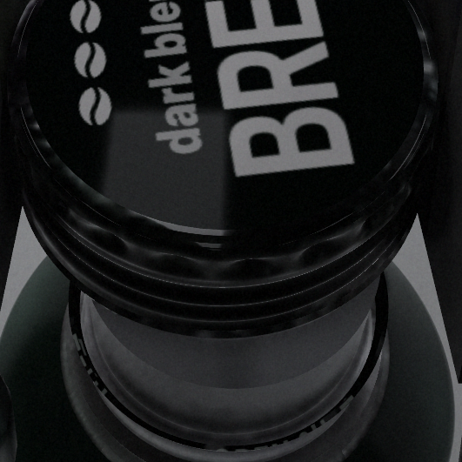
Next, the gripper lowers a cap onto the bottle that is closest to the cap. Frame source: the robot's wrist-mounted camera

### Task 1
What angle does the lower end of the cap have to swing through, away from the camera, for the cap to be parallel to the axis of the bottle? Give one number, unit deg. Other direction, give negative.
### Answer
1
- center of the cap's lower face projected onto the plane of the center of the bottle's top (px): (215, 258)
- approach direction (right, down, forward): [0.02, 0.54, 0.84]
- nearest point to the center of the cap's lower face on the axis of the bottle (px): (236, 151)
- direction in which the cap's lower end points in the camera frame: [0.02, 0.55, 0.84]
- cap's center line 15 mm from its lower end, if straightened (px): (221, 75)
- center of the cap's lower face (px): (219, 164)
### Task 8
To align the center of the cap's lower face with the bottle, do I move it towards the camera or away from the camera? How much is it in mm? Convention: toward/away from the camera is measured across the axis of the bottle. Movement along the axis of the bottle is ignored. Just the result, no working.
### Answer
away, 1.6 mm
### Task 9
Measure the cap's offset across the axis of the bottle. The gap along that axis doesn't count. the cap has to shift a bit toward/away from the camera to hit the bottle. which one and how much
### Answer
away, 1.6 mm
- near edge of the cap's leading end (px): (210, 346)
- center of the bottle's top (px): (231, 245)
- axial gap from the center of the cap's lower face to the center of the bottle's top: 20.0 mm
